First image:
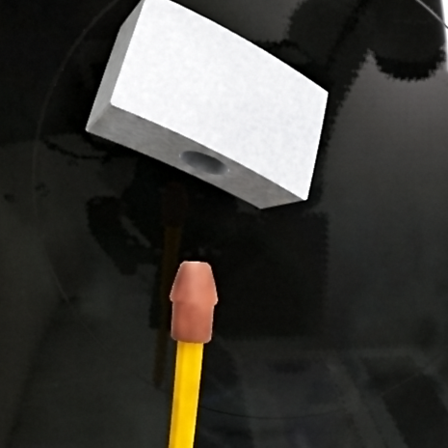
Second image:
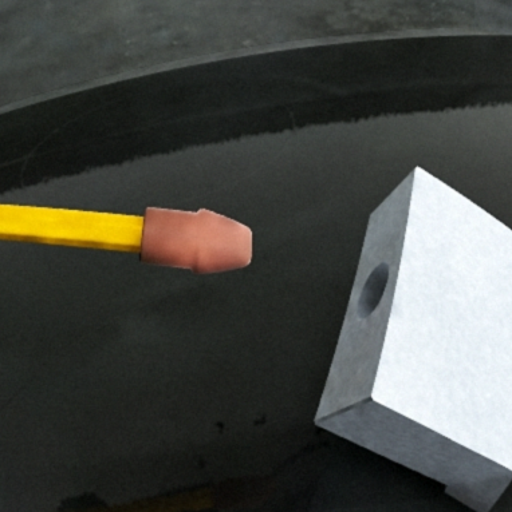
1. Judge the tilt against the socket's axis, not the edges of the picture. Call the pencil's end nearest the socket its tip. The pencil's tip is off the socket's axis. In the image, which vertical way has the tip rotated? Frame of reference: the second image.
Up
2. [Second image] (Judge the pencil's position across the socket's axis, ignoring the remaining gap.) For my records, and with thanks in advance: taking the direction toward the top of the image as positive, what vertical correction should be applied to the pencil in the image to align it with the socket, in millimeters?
+4.2 mm
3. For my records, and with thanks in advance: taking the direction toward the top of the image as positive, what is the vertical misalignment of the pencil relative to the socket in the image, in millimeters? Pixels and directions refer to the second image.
-4.2 mm
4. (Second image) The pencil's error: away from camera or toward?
Toward the camera.
